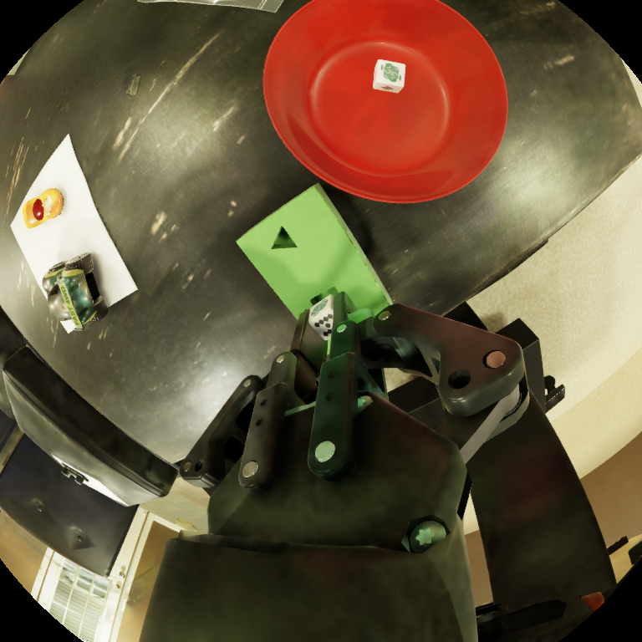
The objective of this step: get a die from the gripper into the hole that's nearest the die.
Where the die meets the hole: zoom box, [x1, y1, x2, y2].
[260, 250, 360, 350]
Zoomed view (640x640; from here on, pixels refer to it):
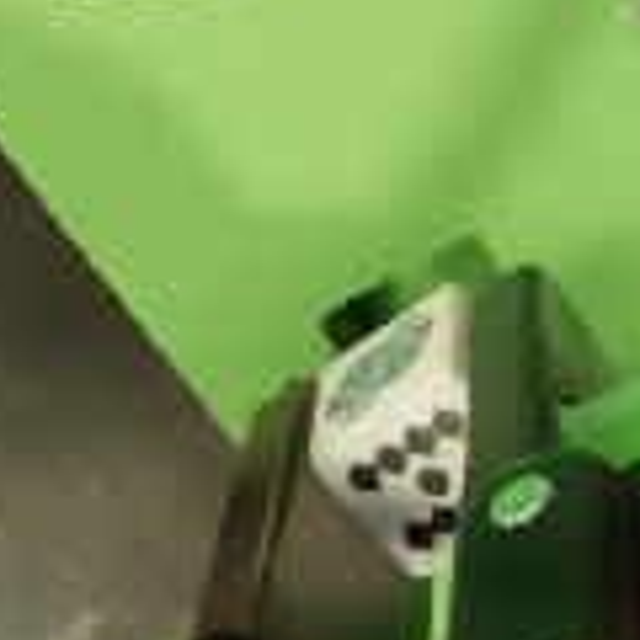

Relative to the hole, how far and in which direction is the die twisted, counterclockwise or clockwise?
It's twisted 5° counterclockwise.

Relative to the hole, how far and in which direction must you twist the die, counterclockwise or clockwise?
Twist it 5° clockwise.

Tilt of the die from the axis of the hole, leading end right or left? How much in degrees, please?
0 deg

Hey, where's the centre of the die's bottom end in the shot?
[438, 382]

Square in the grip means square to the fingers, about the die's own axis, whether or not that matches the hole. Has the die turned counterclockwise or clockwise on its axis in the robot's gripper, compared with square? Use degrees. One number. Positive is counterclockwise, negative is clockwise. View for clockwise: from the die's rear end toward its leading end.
6

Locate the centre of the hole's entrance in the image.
[444, 347]

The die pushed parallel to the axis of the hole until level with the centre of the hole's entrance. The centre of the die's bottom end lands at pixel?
[442, 323]

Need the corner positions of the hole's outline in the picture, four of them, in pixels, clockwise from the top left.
[313, 321], [474, 230], [573, 374], [415, 457]

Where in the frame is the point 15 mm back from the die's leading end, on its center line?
[434, 473]

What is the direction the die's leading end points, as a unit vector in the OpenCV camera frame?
[0.05, -0.54, 0.84]

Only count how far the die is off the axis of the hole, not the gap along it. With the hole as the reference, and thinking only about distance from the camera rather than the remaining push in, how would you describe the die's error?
Closer to the camera than the target

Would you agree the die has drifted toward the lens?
Yes

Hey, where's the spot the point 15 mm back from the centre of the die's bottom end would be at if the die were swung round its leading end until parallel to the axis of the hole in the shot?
[434, 471]

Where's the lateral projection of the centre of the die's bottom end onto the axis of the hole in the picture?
[441, 408]
